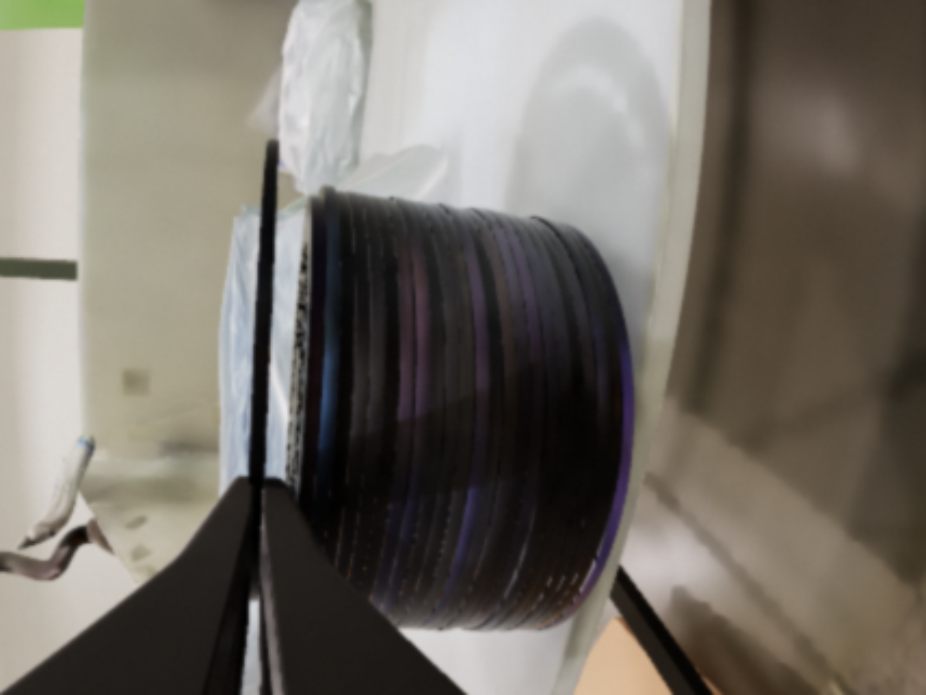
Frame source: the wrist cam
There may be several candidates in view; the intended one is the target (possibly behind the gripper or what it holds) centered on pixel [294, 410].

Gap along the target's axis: 6.3 mm
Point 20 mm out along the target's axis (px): (209, 404)

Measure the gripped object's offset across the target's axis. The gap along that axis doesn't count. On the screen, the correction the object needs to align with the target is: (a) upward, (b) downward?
(b) downward
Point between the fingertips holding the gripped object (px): (258, 504)
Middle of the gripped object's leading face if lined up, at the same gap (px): (267, 408)
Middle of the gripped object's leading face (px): (269, 370)
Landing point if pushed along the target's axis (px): (297, 372)
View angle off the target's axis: 88°

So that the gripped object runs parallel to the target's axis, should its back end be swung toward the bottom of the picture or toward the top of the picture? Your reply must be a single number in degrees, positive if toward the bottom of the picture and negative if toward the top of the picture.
-1
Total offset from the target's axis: 13.5 mm
